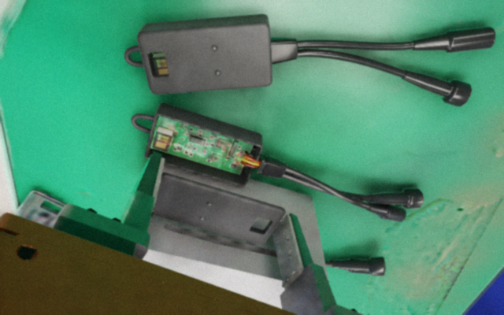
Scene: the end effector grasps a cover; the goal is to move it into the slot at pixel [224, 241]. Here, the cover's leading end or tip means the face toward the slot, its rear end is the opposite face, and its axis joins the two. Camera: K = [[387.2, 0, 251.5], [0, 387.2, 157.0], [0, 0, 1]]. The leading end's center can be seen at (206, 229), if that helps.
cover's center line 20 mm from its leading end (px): (216, 209)
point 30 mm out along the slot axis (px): (242, 204)
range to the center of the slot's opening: 22.3 cm
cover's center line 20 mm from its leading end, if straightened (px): (217, 204)
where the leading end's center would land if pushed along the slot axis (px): (205, 232)
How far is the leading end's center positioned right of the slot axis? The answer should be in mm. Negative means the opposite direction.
-12.1
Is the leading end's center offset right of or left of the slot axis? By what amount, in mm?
12.1 mm left
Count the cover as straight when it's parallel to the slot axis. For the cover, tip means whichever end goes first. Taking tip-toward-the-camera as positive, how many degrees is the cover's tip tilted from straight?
-8.8 degrees
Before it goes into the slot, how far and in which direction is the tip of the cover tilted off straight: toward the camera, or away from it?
8.8° away from the camera
